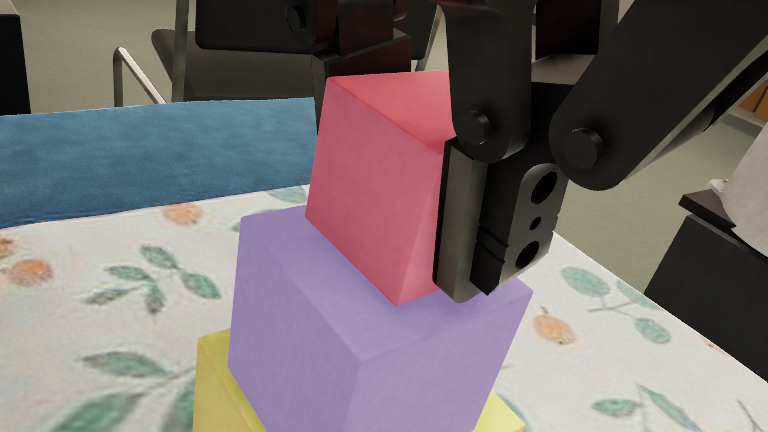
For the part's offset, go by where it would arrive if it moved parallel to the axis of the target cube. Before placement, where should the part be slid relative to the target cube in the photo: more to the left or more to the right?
It should be slid more to the left.
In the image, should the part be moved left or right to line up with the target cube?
Left
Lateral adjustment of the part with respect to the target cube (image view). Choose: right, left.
Left
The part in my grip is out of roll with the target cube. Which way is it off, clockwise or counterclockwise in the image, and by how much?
Counterclockwise, by 2.0°.
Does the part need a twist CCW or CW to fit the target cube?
It needs a 2.0° twist CW.
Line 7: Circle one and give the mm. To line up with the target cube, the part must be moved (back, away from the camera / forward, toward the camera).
Forward, toward the camera, 3 mm
